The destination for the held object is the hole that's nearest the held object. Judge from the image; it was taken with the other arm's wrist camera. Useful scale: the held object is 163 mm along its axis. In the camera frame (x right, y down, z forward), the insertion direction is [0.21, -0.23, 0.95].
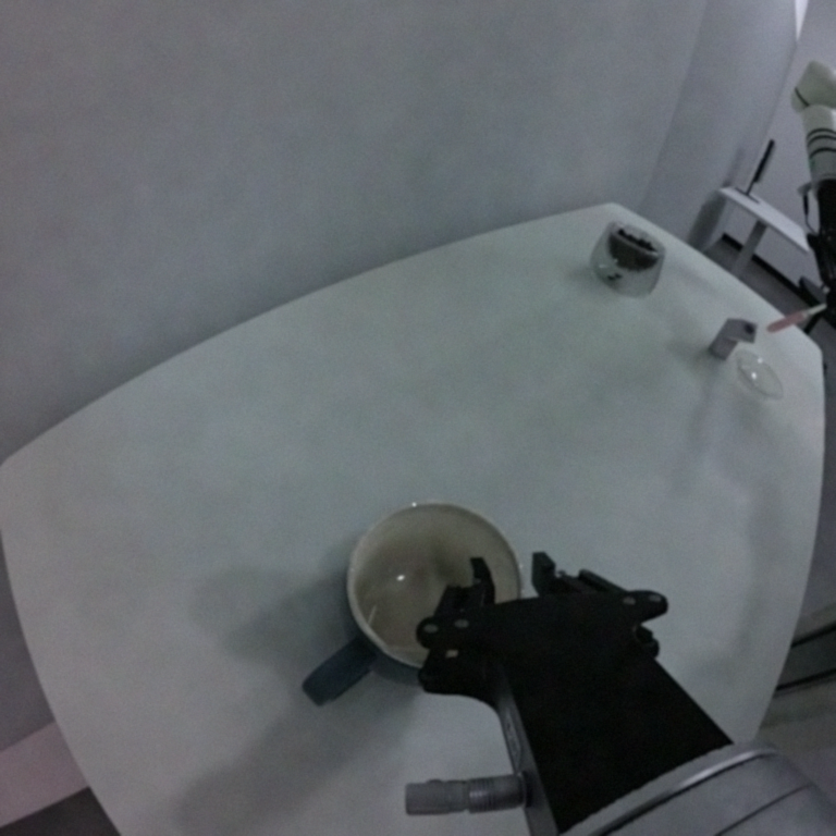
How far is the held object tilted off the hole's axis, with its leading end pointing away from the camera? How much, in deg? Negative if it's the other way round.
-12.1

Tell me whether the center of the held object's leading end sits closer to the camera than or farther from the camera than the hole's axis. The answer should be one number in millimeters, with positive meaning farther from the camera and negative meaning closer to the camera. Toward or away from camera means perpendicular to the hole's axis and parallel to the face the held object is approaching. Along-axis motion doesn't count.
7

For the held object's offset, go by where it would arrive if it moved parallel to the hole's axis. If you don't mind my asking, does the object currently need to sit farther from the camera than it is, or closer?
closer

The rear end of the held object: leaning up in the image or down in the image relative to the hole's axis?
Up

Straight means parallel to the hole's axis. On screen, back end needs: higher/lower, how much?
Lower, 18.4°
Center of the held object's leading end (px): (768, 330)
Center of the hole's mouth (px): (749, 329)
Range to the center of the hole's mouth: 58.0 cm
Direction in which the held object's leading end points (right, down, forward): [0.02, 0.09, 1.00]
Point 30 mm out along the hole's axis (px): (761, 330)

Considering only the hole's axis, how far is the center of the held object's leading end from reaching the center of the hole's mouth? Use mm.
Hard to tell from this far: probably 24 to 83 mm. A closer look would help.
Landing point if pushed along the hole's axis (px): (753, 328)
